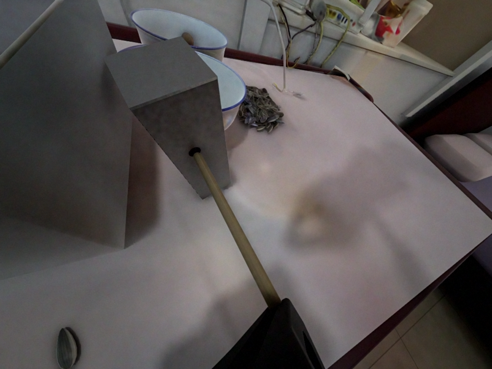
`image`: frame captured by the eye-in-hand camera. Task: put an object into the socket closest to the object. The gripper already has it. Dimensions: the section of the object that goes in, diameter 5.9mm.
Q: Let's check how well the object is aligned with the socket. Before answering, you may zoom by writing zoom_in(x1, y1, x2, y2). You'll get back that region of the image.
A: zoom_in(160, 120, 260, 220)
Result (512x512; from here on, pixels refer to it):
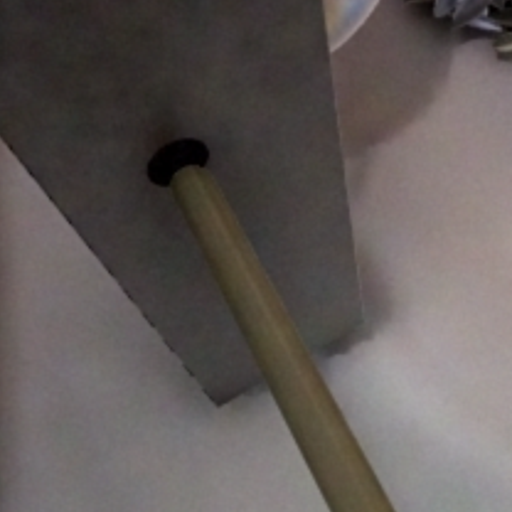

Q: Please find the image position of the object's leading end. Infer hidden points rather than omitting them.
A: (186, 174)

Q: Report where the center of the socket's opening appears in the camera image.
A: (178, 163)

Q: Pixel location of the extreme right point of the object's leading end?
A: (206, 165)

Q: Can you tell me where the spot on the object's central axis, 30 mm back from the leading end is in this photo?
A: (290, 372)

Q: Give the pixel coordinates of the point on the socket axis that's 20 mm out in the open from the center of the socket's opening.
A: (254, 281)

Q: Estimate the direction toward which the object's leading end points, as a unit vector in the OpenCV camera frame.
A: [-0.49, -0.83, 0.26]

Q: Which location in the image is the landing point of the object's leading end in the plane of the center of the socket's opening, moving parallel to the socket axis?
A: (180, 165)

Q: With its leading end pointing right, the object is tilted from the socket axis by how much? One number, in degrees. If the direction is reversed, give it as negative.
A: 4

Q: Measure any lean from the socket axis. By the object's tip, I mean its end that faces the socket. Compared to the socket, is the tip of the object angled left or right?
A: Right.

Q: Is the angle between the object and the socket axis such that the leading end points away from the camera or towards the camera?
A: Towards

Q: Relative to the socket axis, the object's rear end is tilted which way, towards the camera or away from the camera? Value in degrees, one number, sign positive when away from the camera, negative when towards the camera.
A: 3
